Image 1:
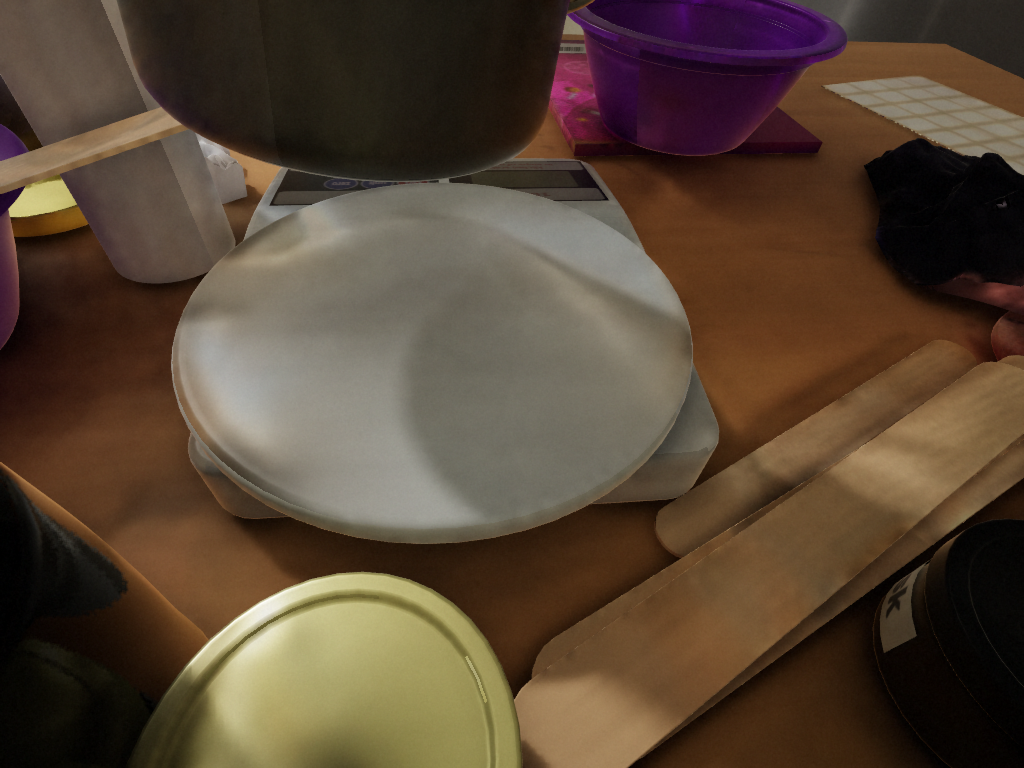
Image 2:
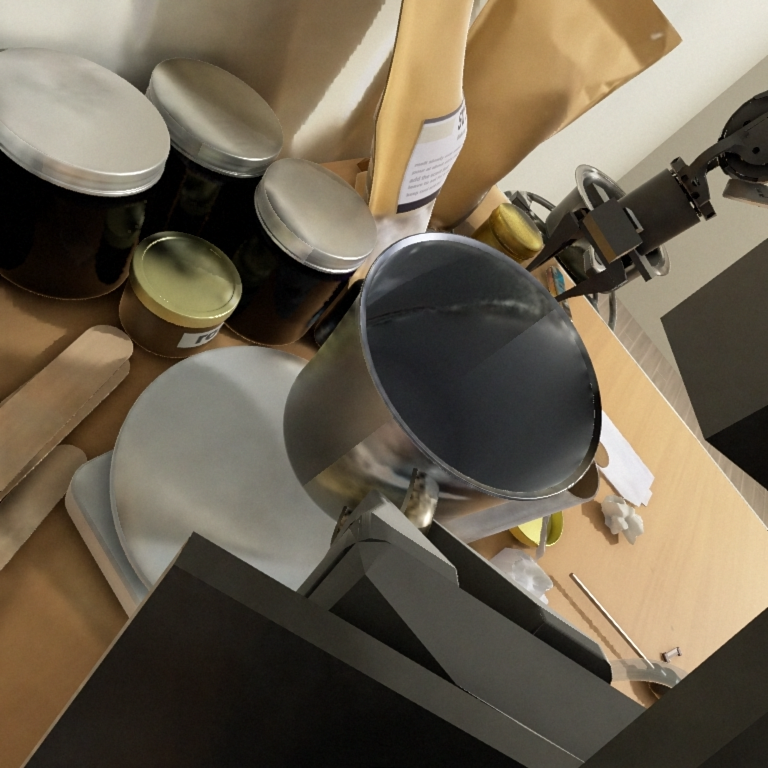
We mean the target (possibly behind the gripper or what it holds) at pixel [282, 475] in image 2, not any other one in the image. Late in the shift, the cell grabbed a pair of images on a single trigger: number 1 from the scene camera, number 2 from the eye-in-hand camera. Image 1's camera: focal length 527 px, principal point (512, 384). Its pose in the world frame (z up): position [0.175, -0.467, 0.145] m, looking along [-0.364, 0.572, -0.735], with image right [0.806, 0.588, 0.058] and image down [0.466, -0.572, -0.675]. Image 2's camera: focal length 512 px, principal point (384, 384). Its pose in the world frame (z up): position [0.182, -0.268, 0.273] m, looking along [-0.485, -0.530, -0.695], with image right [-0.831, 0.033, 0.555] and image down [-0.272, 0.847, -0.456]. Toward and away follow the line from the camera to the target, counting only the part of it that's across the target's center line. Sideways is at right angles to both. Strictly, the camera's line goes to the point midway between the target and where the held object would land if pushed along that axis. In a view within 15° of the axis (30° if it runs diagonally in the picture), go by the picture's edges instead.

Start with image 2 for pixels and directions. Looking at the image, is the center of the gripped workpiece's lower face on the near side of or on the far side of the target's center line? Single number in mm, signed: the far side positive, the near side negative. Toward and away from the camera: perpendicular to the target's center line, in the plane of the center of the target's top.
+18

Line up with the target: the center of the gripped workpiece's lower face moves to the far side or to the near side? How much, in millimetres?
18 mm to the near side

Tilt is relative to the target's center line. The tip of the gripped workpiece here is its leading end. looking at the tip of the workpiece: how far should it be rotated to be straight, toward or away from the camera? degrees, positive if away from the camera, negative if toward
-7°

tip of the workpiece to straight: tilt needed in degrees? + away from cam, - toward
-7°
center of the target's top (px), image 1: (444, 299)
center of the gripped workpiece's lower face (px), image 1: (360, 97)
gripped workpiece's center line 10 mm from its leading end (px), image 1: (359, 52)
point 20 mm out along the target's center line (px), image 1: (441, 243)
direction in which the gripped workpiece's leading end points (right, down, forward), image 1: [-0.19, 0.66, 0.72]
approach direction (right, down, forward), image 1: [-0.06, 0.68, 0.74]
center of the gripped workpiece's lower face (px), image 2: (375, 438)
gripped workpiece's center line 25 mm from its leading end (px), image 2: (402, 419)
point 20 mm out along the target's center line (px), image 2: (299, 462)
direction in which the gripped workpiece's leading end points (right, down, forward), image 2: [-0.47, 0.42, 0.78]
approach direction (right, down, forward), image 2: [-0.56, 0.46, 0.70]
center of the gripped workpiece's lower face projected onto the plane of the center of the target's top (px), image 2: (320, 477)
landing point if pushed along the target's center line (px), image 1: (386, 276)
